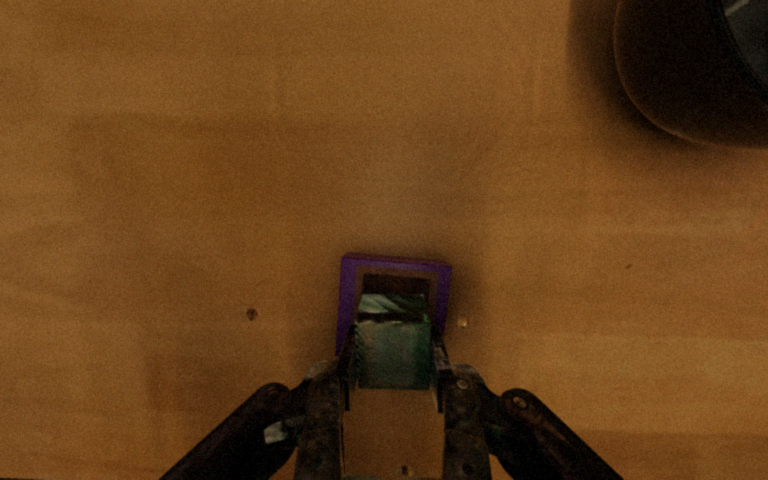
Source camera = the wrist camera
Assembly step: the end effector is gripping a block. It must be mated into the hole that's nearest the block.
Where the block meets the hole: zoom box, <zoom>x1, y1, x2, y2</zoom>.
<zoom>290, 220, 450, 380</zoom>
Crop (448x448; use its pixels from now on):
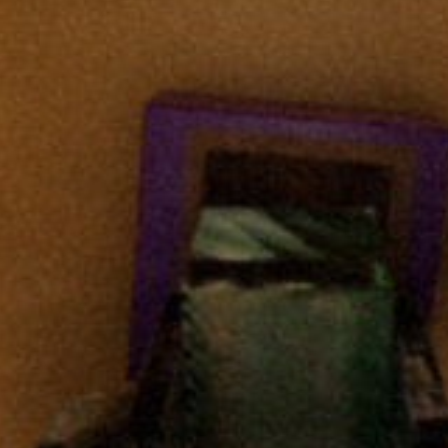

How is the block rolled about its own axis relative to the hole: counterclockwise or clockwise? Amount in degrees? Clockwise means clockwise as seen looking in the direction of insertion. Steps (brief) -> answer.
Across its leading end, its midline runs from x=206, y=287 to x=375, y=289
Matched to the hole, that would run from x=206, y=280 to x=375, y=296
So it's rolled about 6° counterclockwise
Answer: Counterclockwise, 6°

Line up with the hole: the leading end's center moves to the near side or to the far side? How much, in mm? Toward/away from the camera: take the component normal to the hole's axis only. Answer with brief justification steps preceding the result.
Leading end at x=290, y=288, hole at x=292, y=254
Gap along the axis ≈ 5.1 mm
Pushed straight in, it lands at x=290, y=278
Its miss has a component of 23.4 px to the far side
Scale that way ≈ 4.15 px/mm
Offset = 23.4 / 4.15 = 5.6 mm
Answer: Near side, 5.6 mm

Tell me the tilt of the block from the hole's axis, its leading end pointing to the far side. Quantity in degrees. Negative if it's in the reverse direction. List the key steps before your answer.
If it were straight, the block would be seen about 26° from end-on
It's seen about 34° from end-on
Its tail end leans 34 - 26 = 8° to the far side, so its leading end points to the near side
Answer: -8

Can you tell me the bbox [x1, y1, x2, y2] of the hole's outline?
[190, 148, 397, 357]

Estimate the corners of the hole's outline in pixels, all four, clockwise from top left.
x=205, y=148, x=397, y=164, x=376, y=357, x=190, y=340

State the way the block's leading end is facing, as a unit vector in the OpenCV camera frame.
[0.05, -0.23, 0.97]

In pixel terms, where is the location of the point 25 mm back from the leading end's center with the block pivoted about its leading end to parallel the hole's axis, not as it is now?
x=293, y=352
